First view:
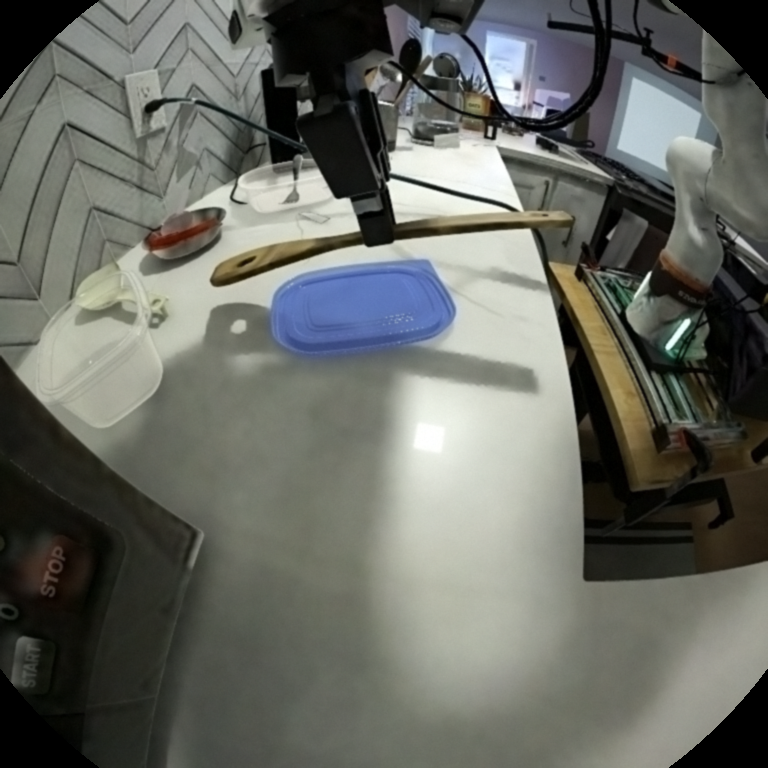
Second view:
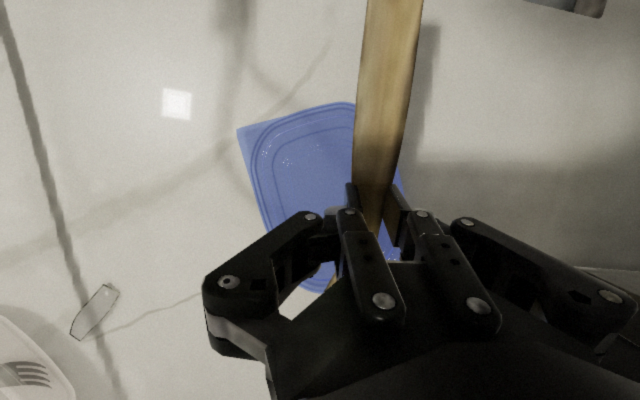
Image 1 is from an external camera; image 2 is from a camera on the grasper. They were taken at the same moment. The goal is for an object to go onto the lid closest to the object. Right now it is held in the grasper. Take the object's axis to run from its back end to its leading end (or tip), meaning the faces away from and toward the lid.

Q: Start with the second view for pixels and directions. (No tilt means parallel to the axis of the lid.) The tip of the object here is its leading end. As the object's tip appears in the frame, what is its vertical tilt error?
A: Tip tilted up

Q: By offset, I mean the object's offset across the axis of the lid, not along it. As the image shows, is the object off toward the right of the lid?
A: Yes

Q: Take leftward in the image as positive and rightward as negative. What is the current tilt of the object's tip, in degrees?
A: -6°

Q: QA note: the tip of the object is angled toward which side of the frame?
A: Right

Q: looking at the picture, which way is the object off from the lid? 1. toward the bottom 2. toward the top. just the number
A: 2

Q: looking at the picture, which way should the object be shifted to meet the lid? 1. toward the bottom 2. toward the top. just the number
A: 1

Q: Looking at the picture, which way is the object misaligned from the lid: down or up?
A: Up
